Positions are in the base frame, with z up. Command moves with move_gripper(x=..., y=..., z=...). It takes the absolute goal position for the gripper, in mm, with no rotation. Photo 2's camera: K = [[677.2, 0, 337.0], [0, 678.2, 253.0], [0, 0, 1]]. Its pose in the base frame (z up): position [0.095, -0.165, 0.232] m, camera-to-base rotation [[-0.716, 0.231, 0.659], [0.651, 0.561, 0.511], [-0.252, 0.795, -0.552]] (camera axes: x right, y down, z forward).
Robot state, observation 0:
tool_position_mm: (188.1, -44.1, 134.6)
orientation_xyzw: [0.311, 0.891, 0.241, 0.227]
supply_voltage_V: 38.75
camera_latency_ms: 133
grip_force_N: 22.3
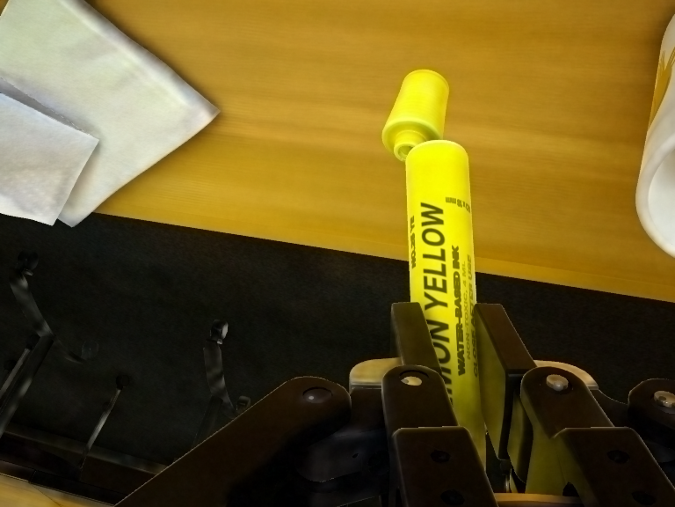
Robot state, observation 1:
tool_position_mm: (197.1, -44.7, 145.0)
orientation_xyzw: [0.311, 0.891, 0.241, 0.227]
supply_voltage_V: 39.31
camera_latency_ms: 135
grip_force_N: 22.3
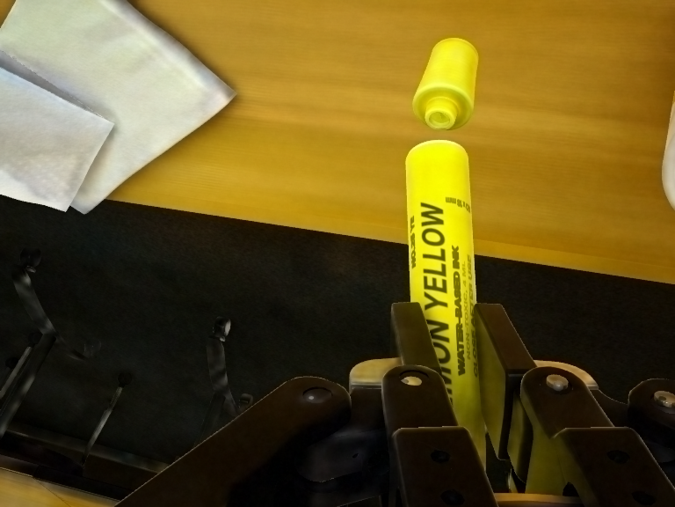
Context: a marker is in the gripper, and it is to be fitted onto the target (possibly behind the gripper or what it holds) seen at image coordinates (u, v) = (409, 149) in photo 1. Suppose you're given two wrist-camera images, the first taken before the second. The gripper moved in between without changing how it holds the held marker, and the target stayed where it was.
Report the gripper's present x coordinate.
197.1
